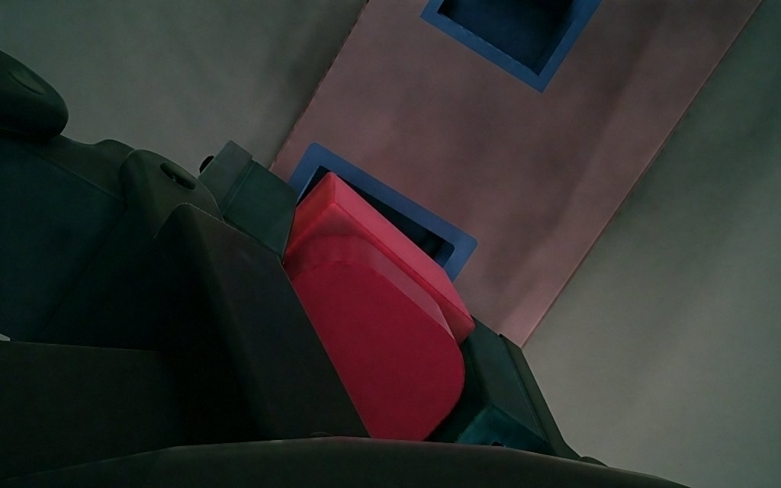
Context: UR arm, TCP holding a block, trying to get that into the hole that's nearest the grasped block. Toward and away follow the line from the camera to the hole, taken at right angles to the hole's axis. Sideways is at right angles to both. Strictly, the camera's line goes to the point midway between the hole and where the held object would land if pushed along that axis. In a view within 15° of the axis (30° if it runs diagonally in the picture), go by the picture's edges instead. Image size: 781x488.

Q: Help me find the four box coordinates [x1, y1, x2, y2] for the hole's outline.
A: [239, 163, 456, 375]
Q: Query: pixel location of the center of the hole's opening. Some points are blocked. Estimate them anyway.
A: (346, 272)
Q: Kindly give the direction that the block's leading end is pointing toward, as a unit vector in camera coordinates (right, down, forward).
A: [-0.07, -0.20, 0.98]
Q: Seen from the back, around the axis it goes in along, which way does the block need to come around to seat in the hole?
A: Counterclockwise
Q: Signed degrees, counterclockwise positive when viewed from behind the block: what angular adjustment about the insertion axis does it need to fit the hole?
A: +11
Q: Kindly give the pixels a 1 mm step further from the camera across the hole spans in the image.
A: 4.7
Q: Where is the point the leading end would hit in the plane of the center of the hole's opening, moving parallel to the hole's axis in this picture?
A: (338, 273)
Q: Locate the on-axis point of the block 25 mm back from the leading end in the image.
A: (338, 314)
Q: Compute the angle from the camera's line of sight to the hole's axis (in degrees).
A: 18
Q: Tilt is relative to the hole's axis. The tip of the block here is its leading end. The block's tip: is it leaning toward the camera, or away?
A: away
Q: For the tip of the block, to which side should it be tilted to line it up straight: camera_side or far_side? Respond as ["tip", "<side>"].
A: ["tip", "camera_side"]
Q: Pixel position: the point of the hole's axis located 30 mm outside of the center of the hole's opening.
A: (328, 322)
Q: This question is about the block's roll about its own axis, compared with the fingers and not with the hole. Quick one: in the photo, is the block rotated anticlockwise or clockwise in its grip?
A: It's rotated clockwise in its grip.
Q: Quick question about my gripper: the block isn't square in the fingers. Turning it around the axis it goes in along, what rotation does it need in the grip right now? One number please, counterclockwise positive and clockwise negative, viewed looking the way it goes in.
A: 5°
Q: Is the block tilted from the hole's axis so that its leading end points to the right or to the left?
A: left
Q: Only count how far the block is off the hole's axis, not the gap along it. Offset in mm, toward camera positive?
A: -0.7 mm
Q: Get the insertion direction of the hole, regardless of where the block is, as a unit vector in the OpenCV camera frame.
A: [0.06, -0.26, 0.96]
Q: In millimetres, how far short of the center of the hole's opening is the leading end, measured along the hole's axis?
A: 5.0 mm
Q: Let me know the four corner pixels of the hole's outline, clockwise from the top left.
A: (318, 163), (456, 246), (372, 375), (239, 297)
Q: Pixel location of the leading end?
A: (335, 280)
